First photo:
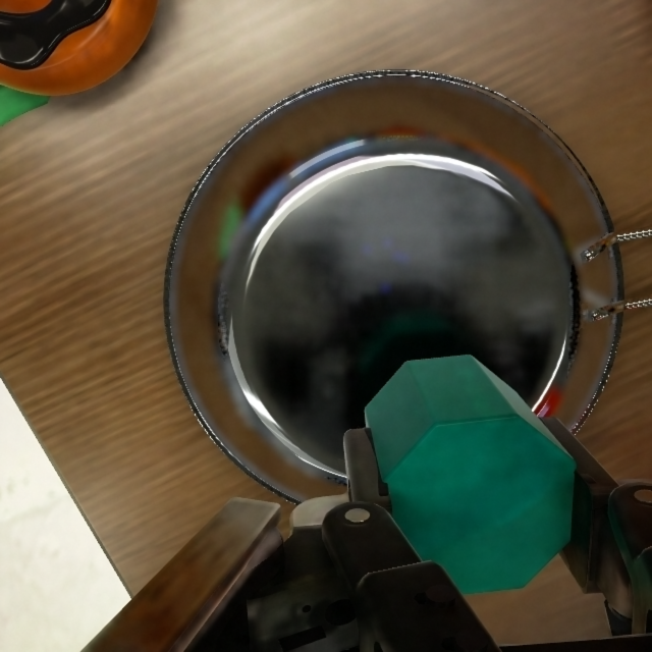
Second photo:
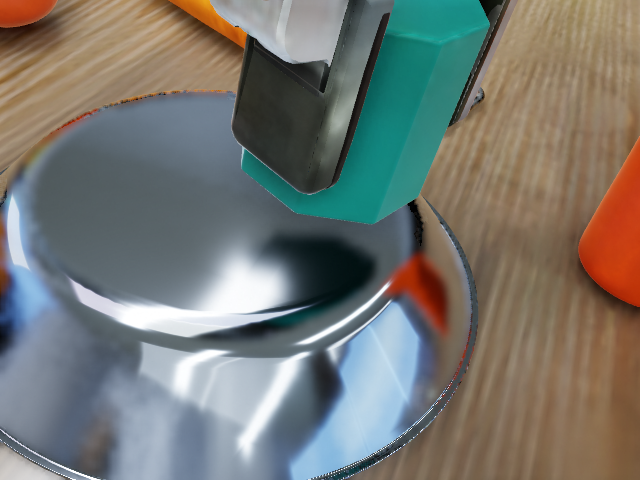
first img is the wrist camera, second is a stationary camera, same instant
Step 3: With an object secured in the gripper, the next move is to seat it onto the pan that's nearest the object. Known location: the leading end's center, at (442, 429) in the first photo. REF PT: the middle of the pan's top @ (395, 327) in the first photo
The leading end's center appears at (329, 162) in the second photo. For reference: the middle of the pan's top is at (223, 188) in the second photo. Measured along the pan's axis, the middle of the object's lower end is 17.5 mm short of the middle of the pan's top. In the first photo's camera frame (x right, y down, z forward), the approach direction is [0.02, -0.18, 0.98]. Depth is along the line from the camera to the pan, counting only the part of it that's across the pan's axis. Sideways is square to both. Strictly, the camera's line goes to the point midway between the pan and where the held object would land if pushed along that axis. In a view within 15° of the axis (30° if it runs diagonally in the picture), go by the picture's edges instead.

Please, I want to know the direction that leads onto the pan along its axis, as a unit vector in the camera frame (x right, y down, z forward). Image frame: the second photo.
[-0.14, 0.74, 0.66]

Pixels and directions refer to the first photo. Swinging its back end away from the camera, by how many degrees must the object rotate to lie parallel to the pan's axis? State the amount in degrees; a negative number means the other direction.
-5

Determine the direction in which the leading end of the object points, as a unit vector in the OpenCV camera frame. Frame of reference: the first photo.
[-0.03, -0.25, 0.97]

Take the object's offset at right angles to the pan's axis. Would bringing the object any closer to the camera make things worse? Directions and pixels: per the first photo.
No

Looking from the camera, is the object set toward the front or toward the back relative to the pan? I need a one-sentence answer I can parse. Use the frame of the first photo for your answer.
It is set toward the back.

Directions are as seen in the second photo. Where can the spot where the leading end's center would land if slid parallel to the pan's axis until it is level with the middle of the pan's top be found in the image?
(318, 224)

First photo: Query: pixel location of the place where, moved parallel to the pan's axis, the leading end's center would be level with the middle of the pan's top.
(433, 408)

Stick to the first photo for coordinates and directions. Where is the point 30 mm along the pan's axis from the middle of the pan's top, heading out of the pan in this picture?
(405, 352)

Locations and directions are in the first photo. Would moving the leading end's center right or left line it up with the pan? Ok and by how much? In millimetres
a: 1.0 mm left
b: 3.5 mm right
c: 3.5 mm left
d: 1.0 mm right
a

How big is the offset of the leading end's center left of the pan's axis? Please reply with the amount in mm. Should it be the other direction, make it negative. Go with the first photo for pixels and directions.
-1.0

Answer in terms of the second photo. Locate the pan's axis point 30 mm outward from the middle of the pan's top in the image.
(230, 74)

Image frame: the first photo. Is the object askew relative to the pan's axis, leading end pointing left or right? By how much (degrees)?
left, 1°

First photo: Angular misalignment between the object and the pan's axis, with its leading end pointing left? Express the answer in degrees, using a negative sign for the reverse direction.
1

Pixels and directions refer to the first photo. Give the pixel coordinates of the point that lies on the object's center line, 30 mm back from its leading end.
(469, 485)

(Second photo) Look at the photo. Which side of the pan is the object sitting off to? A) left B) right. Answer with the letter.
B

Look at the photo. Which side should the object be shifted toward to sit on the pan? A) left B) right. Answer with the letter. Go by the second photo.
A
